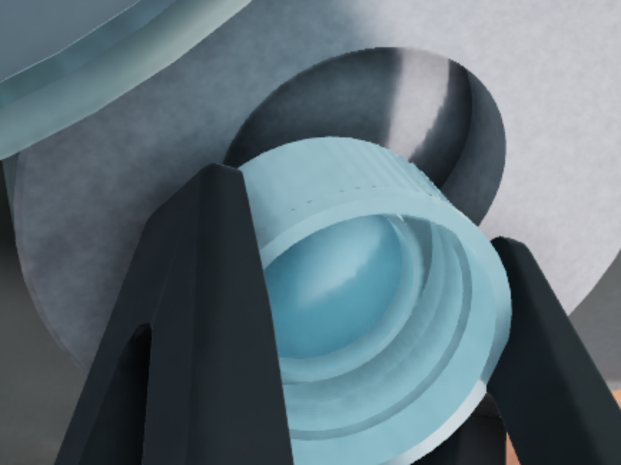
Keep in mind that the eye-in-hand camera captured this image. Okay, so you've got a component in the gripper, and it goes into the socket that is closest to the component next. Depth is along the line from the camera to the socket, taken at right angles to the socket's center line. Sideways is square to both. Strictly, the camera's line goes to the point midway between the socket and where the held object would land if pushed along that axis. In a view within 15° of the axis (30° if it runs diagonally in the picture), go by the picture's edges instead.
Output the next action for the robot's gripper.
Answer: Swing the component's tail end 5° to the left and 5° further from the camera, pivoting on its leading end. Shift the component 9.4 mm to the right and 3.5 mm nearer to the camera. Then push it straight in.
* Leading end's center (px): (307, 264)
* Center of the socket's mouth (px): (365, 181)
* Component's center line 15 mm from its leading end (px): (357, 341)
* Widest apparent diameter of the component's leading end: 288 px
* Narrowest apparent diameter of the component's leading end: 235 px
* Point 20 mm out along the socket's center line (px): (433, 298)
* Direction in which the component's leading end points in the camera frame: [-0.34, -0.32, 0.88]
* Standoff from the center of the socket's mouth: 3.2 mm
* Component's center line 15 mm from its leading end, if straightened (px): (351, 358)
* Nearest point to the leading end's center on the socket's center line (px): (375, 198)
